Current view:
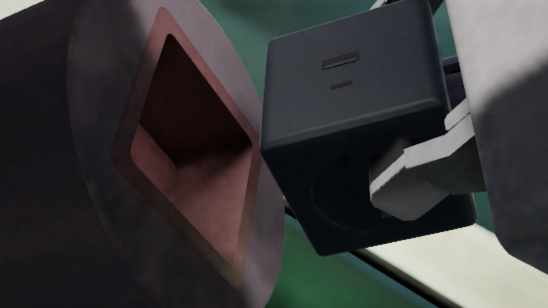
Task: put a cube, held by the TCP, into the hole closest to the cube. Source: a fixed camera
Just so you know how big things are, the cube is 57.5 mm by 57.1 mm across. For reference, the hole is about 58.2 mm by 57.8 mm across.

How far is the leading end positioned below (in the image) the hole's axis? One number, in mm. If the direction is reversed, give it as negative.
9.1
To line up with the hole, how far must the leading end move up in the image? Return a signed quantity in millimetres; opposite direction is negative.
9.1
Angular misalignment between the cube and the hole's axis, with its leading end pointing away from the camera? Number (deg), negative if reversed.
-7
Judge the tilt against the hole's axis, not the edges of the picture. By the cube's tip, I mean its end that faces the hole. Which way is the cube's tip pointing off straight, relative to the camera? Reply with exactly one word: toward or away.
toward
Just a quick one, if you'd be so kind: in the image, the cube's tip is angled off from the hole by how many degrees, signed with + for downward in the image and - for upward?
-2°
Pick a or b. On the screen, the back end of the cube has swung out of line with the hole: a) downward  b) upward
a
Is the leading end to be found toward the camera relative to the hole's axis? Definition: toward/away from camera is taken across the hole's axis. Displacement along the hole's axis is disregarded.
No
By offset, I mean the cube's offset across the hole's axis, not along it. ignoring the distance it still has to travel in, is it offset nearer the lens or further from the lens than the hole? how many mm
further from the lens, 21.6 mm
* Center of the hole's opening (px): [200, 148]
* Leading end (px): [289, 150]
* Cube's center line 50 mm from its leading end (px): [430, 115]
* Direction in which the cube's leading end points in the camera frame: [-0.94, 0.21, 0.26]
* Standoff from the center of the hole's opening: 21.3 mm
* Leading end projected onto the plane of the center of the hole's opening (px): [236, 165]
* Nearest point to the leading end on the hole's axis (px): [256, 131]
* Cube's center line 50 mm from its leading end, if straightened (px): [426, 111]
